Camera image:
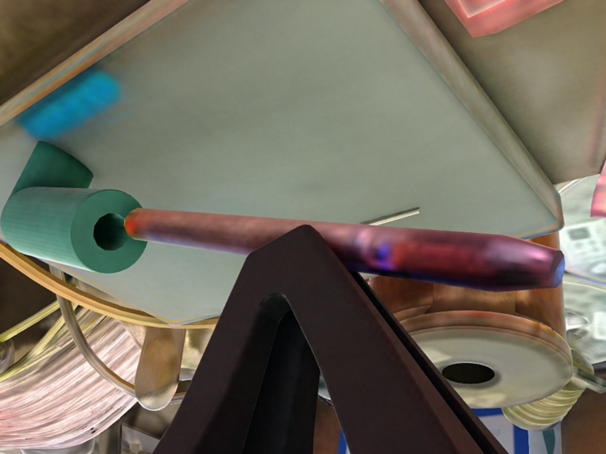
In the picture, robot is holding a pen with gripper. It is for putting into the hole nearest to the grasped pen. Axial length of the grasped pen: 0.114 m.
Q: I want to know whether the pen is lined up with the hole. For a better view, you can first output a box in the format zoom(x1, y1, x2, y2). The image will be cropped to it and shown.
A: zoom(60, 140, 210, 290)
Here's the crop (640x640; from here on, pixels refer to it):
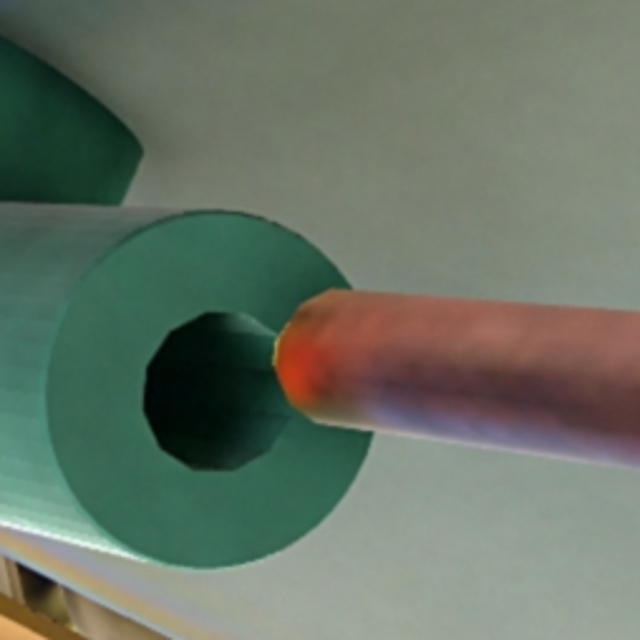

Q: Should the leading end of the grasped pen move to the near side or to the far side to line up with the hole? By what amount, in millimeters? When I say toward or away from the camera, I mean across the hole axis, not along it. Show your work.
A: Leading end at (312, 354), hole at (220, 391)
Gap along the axis ≈ 4.1 mm
Pushed straight in, it lands at (280, 350)
Its miss has a component of 54.0 px to the far side
Scale that way ≈ 14.68 px/mm
Offset = 54.0 / 14.68 = 3.7 mm
So: 3.7 mm to the near side

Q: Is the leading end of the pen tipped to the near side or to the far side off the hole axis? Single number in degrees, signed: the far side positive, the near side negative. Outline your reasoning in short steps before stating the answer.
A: Leading end at (312, 354)
30 mm back along its center line: (590, 385)
If it were straight, that would be at (581, 385)
The difference has a component of 8.6 px to the far side
At about 15.45 px/mm, that's 8.6 / 15.45 = 0.6 mm
Its back end leans asin(0.6 / 30) = 1° that way, so its leading end points to the near side
So: -1

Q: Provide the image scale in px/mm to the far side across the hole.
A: 14.9

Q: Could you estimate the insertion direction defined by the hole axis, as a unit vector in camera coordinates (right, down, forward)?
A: [-0.69, -0.06, 0.72]

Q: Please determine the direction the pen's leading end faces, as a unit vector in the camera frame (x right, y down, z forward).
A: [-0.70, -0.06, 0.71]
